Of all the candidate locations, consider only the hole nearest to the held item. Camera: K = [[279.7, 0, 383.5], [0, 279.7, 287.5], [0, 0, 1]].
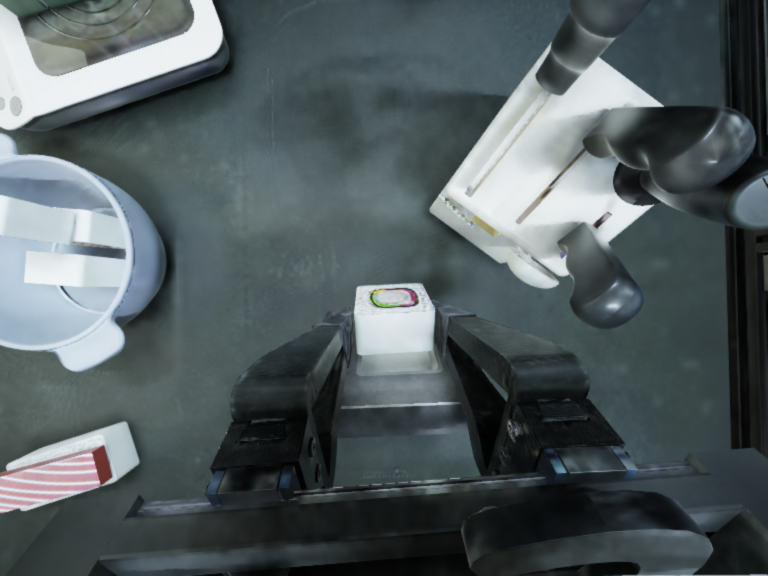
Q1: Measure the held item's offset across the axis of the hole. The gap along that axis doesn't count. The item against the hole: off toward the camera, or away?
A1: toward the camera
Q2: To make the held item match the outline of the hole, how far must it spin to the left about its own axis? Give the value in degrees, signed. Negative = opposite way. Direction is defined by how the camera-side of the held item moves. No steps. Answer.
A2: 2
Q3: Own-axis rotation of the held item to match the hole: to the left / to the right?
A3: left
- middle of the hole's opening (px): [397, 347]
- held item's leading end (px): [392, 333]
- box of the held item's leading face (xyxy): [356, 315, 435, 356]
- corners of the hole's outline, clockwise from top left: [363, 329], [426, 327], [439, 370], [360, 373]
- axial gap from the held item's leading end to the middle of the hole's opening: 11 mm
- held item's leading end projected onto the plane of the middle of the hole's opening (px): [392, 349]
